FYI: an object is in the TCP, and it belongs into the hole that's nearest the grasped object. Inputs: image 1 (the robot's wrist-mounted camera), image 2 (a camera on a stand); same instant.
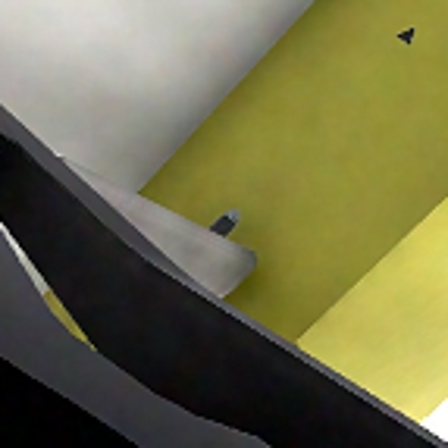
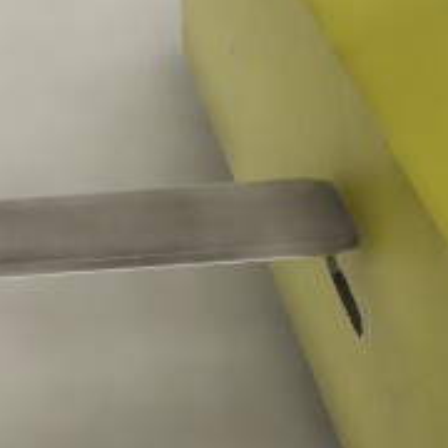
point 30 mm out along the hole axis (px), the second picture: (57, 327)
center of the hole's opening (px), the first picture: (211, 237)
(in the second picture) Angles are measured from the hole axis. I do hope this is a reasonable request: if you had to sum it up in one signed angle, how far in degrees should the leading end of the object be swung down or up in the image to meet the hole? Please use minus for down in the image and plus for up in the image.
+4°
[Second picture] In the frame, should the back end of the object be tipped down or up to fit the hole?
down
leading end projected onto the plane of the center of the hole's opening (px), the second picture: (346, 212)
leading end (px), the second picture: (343, 213)
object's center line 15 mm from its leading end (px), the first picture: (188, 256)
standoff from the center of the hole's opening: 0 mm
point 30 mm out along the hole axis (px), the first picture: (101, 175)
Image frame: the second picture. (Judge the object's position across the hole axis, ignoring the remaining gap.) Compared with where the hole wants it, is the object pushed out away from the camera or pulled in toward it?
Pulled in
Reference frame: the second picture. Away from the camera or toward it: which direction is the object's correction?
Away from the camera.
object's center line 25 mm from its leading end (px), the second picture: (92, 231)
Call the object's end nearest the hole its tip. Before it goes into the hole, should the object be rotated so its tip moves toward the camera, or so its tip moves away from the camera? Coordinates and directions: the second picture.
It should be rotated so its tip moves toward the camera.
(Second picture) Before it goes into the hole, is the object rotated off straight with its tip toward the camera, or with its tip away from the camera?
It's rotated with its tip away from the camera.
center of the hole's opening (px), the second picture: (342, 288)
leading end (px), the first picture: (237, 277)
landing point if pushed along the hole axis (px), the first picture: (238, 278)
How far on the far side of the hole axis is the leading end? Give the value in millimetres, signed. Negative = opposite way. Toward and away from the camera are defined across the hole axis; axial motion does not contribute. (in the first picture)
-9
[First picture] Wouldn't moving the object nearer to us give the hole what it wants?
No
